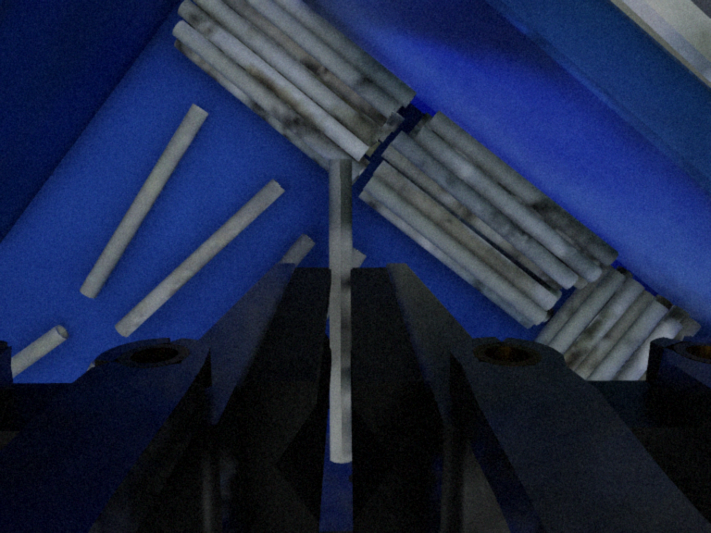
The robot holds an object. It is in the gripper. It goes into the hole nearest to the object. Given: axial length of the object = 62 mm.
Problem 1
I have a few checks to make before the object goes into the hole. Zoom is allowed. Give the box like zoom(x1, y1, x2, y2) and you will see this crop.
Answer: zoom(200, 280, 450, 530)
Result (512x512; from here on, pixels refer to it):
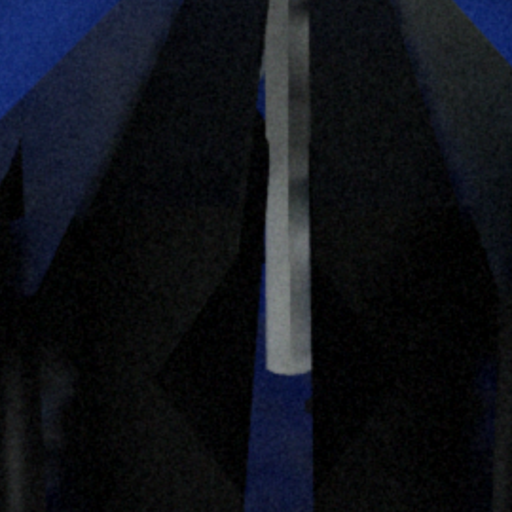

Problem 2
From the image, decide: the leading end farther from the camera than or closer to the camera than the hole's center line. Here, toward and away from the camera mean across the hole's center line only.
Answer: Closer

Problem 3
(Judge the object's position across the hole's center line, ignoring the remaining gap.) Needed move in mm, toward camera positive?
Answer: -4.5 mm

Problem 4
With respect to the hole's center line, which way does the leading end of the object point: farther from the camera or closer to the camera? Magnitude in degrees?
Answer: 4 deg closer

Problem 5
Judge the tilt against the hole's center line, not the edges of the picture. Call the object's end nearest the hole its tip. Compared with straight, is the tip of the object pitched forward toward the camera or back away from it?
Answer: The tip is pitched forward toward the camera.

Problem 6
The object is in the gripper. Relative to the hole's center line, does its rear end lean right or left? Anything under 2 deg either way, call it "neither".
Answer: neither
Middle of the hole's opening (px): [337, 404]
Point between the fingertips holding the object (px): [289, 70]
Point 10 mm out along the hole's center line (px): [334, 313]
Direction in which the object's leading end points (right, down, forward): [0.01, 1.00, 0.03]
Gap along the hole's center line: 0.0064 m
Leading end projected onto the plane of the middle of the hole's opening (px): [292, 426]
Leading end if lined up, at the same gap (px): [335, 346]
